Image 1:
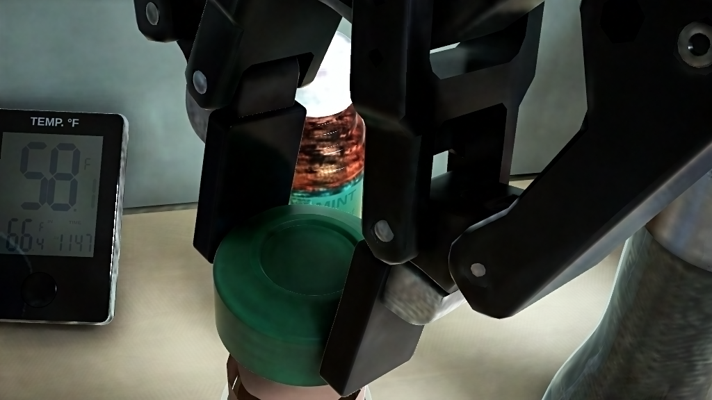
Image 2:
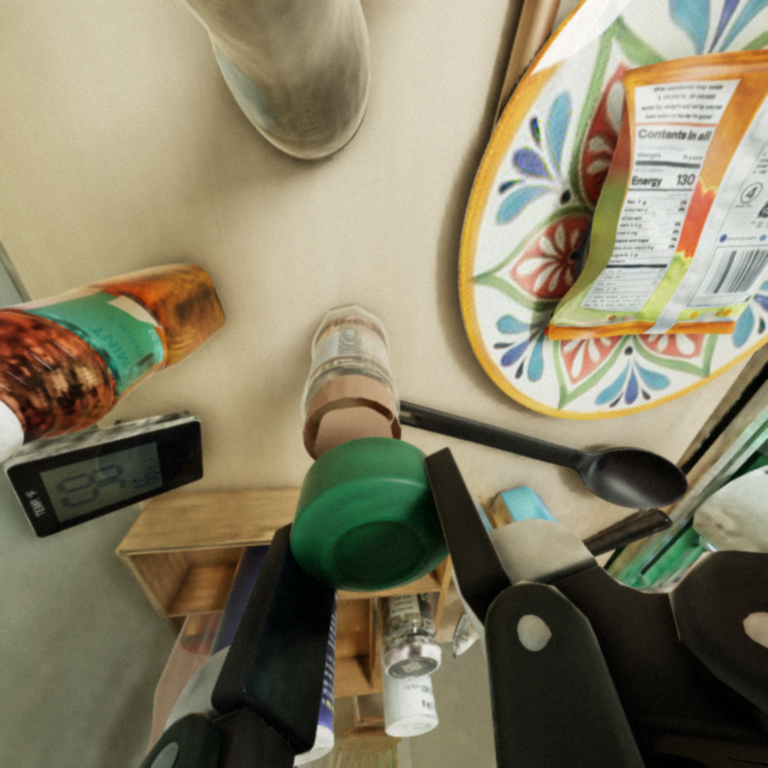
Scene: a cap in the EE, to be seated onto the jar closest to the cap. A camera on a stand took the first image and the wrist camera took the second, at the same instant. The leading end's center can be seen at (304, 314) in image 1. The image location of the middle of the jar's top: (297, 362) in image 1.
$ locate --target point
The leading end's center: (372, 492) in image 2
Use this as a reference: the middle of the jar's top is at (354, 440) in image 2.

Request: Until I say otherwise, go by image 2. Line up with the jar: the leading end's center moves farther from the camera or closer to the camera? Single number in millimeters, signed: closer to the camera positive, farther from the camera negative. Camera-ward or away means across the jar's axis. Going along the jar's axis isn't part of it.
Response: 0

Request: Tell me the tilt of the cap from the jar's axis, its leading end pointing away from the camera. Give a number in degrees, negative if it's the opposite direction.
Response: +4

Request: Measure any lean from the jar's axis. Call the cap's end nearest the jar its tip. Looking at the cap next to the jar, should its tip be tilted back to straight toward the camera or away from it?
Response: Its tip should be tilted back toward the camera.
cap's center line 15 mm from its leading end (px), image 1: (309, 269)
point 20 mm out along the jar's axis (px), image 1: (298, 310)
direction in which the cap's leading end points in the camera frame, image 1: [-0.12, 0.75, 0.65]
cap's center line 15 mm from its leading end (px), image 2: (376, 538)
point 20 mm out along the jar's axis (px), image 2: (354, 484)
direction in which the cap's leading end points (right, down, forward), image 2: [-0.11, -0.44, 0.89]
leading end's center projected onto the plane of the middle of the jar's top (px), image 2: (367, 439)
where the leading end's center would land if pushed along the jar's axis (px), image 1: (302, 378)
